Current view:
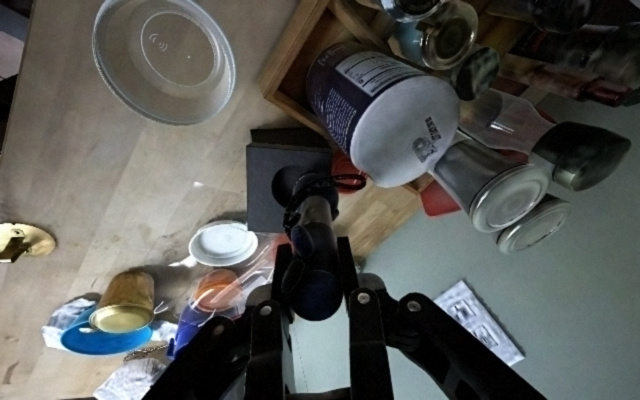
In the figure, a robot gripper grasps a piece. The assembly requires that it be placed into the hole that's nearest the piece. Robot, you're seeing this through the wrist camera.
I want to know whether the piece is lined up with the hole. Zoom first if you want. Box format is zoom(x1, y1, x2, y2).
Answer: zoom(180, 90, 380, 290)
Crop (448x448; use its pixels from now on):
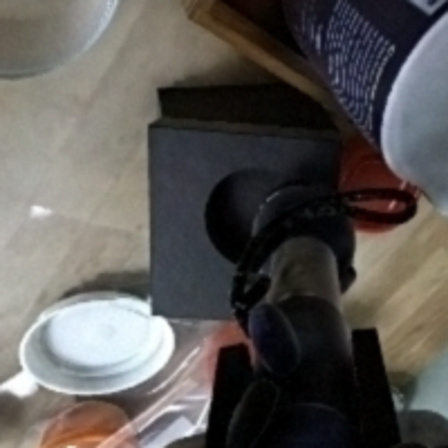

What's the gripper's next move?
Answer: Tilt the piece's back end 2° closer to the camera, pivoting on its leading end. Move the piece 20.9 mm left and 3.9 mm farther from the camera. Then slide it straight in.

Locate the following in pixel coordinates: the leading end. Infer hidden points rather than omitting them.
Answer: (303, 223)

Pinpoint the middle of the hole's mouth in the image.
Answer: (258, 220)

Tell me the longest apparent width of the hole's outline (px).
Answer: 107 px

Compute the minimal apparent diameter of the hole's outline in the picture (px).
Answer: 100 px

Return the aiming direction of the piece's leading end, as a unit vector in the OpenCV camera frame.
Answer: [-0.02, -0.39, 0.92]

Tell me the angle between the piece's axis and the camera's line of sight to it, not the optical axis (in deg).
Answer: 20°

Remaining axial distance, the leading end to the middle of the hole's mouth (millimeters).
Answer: Hard to tell from this far: probably 0 to 11 mm. A closer look would help.

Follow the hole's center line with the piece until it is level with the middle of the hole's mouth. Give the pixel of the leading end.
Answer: (303, 218)

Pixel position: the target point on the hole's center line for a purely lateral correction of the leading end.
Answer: (256, 225)
